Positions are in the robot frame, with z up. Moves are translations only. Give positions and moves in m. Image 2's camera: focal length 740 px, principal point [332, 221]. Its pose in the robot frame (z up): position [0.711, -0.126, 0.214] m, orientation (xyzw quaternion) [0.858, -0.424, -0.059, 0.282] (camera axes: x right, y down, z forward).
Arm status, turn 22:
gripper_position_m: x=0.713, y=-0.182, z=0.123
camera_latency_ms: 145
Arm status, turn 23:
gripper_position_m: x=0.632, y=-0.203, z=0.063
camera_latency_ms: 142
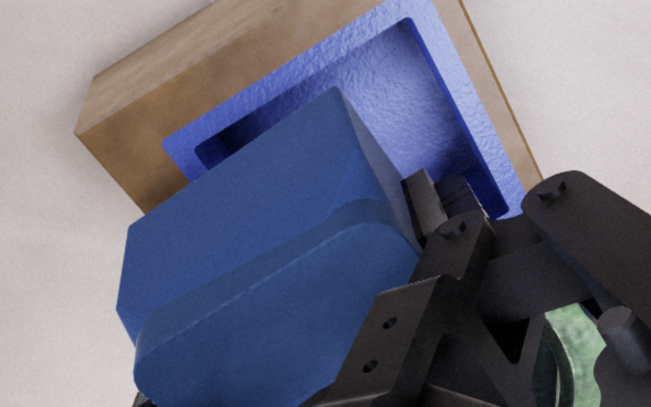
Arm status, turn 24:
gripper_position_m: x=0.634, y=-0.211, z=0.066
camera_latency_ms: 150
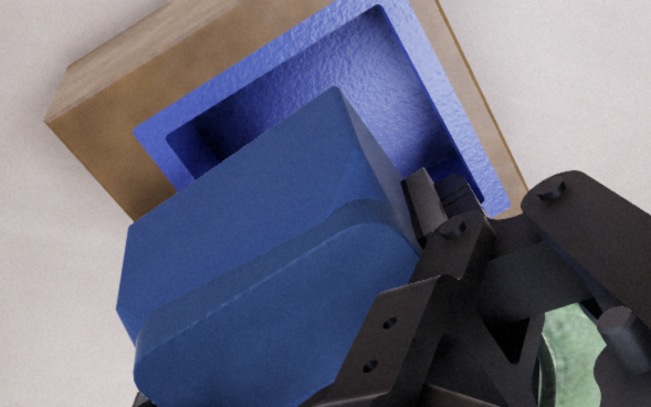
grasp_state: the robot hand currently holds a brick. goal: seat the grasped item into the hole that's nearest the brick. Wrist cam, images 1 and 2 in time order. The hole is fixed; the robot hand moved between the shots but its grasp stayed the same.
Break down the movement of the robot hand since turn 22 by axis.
x=-0.079, y=-0.029, z=-0.057
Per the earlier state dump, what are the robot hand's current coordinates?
x=0.634, y=-0.211, z=0.066
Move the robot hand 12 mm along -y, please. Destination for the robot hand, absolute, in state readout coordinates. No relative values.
x=0.634, y=-0.223, z=0.066
